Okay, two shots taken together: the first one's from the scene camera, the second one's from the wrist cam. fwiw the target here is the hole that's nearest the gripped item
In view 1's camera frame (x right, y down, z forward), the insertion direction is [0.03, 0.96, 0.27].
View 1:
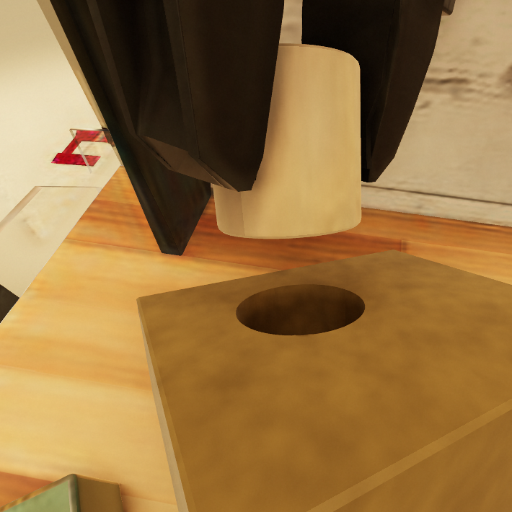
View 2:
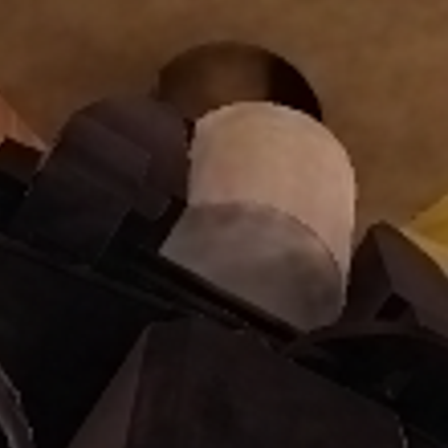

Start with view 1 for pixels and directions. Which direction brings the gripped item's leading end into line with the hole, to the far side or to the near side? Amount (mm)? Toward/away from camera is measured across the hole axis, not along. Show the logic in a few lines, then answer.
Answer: View 1: leading end at x=290, y=225, hole at x=301, y=305
View 2: leading end at x=261, y=183, hole at x=232, y=124
Let g be the gap along the axis, d the offset away from view 1's camera, and s the offset to the right in view 1
s ≈ -1.4 mm
In view 1 it looks 16.6 mm out along the axis: 0.92 g + 0.39 d = 16.6
In view 2 it looks 6.8 mm across the axis (right is positive): -0.86 d - 0.5 s = 6.8
Solving: g = 21.1 mm, d = -7.1 mm
Answer: far side, 7.1 mm
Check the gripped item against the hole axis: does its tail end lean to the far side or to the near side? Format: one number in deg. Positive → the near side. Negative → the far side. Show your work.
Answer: Leading end at x=290, y=225
20 mm back along its center line: x=284, y=122
If it were straight, that would be at x=285, y=122
The difference has a component of 0.1 px to the far side
At about 0.49 px/mm, that's 0.1 / 0.49 = 0.2 mm
Its tail end leans asin(0.2 / 20) = 1° that way, so its leading end points to the near side
Answer: -1
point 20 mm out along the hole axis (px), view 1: x=297, y=223
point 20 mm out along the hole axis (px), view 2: x=215, y=181
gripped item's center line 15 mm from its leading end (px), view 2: x=249, y=234
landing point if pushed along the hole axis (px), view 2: x=274, y=124
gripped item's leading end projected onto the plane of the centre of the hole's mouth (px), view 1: x=295, y=318
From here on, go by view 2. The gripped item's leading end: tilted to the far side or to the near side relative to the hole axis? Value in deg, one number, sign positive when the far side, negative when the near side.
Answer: -1
